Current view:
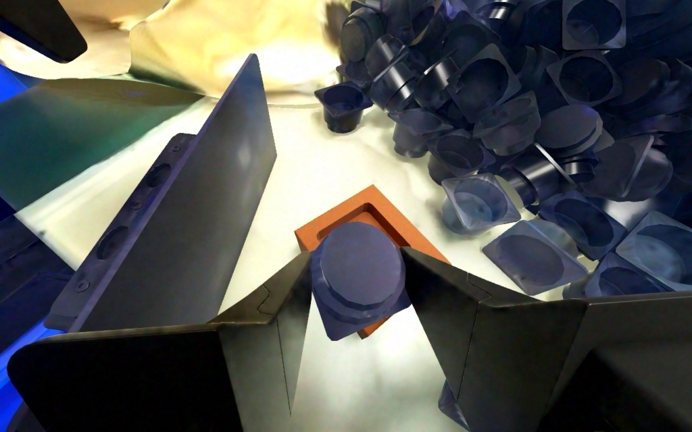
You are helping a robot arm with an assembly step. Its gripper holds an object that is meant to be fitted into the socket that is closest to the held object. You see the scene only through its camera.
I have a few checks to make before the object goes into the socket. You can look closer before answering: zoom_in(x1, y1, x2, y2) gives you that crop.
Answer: zoom_in(130, 102, 460, 432)
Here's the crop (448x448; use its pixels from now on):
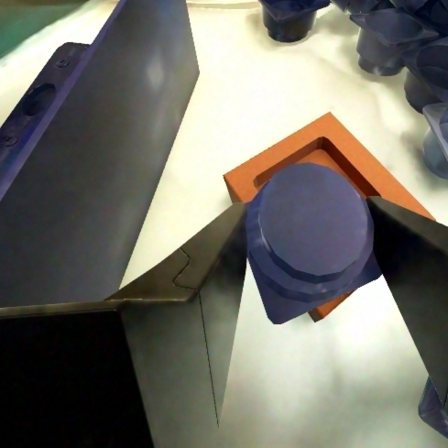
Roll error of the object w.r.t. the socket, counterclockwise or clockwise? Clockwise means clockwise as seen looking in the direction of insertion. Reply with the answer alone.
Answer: Clockwise
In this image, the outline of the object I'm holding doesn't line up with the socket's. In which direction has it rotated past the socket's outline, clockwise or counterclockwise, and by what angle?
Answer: Clockwise, 14°.
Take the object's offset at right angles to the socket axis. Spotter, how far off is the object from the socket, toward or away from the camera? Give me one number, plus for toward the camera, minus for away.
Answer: +27.9 mm
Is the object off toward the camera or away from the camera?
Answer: toward the camera
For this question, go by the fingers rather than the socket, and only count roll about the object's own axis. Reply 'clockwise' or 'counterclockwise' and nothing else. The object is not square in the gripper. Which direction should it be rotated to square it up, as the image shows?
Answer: clockwise
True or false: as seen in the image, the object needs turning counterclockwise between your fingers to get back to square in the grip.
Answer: False
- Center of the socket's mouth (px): [317, 190]
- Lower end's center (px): [305, 241]
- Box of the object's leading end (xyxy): [231, 173, 386, 328]
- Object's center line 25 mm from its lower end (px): [311, 218]
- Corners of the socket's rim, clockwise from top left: [249, 180], [323, 133], [386, 200], [309, 260]
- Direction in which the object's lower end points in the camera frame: [-0.04, 0.51, 0.86]
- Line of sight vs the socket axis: 25°
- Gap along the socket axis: 14.9 mm
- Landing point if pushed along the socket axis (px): [302, 251]
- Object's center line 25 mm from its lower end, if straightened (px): [311, 219]
